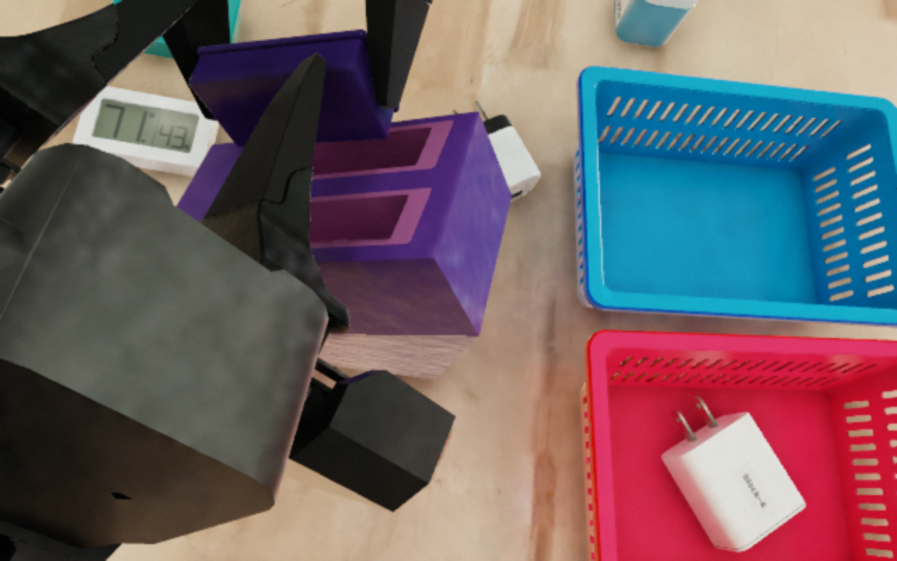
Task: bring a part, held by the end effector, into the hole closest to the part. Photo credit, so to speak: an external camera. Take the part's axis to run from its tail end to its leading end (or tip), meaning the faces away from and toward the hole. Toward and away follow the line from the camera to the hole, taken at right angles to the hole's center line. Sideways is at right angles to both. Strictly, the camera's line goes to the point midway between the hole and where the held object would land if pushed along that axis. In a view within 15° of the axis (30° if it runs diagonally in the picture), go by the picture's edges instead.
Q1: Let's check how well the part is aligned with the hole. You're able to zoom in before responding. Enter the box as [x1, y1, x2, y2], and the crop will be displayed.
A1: [170, 0, 550, 380]
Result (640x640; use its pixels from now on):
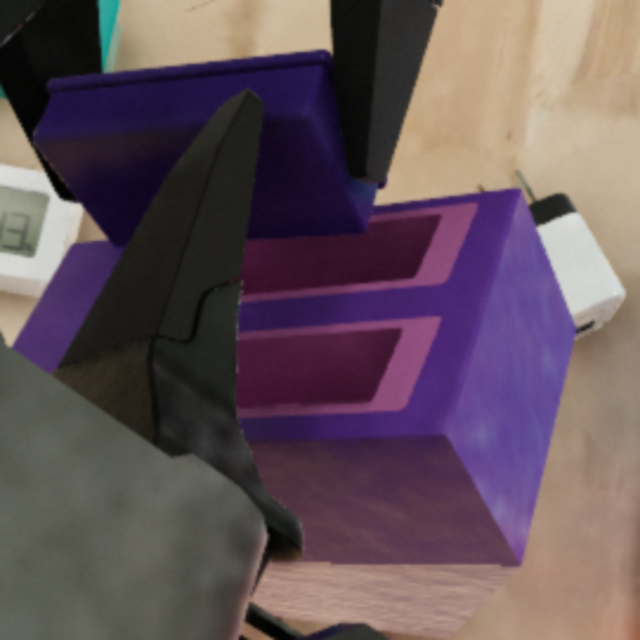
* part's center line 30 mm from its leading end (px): [177, 103]
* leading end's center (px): [248, 217]
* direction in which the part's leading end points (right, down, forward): [0.26, 0.50, 0.83]
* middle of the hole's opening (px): [298, 259]
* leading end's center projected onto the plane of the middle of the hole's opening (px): [273, 256]
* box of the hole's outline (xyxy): [162, 213, 442, 302]
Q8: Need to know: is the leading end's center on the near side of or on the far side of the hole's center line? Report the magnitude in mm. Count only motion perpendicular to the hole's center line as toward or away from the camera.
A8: far side, 5.5 mm
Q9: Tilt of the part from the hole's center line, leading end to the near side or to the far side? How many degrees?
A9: far side, 8.8 degrees
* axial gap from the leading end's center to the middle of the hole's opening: 10.8 mm
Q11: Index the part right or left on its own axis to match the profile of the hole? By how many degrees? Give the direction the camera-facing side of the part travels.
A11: left, 1.9 degrees
